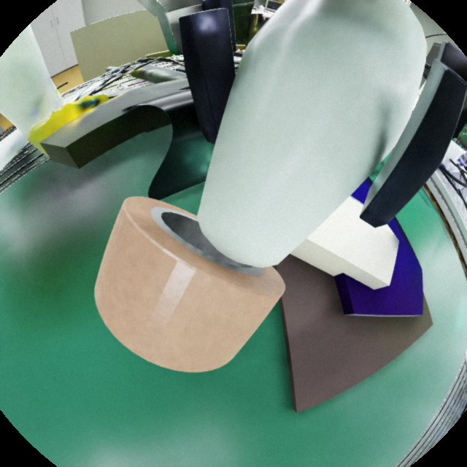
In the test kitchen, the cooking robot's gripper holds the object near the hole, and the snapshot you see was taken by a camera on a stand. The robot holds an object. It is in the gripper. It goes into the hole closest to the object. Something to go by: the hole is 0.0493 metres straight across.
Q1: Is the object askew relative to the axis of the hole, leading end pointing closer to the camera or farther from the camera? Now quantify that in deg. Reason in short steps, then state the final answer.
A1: If it were straight, the object would be seen about 76° from end-on
It's seen about 75° from end-on
Its back end leans 76 - 75 = 1° closer to the camera, so its leading end points farther from the camera
=> 1 deg farther
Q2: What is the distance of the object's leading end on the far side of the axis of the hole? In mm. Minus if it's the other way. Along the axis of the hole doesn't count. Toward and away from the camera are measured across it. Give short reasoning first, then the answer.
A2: Leading end at [228, 254], hole at [209, 237]
Gap along the axis ≈ 2.6 mm
Pushed straight in, it lands at [225, 260]
Its miss has a component of 11.6 px closer to the camera
Scale that way ≈ 0.58 px/mm
Offset = 11.6 / 0.58 = 20.0 mm
=> -20.0
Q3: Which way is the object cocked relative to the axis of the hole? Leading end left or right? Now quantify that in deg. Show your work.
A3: Leading end at [228, 254]
50 mm back along its center line: [296, 140]
If it were straight, that would be at [295, 139]
The difference has a component of 1.2 px right
At about 2.68 px/mm, that's 1.2 / 2.68 = 0.4 mm
Its back end leans asin(0.4 / 50) = 0° that way
=> 0 deg
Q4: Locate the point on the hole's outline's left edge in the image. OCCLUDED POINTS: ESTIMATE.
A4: [165, 211]
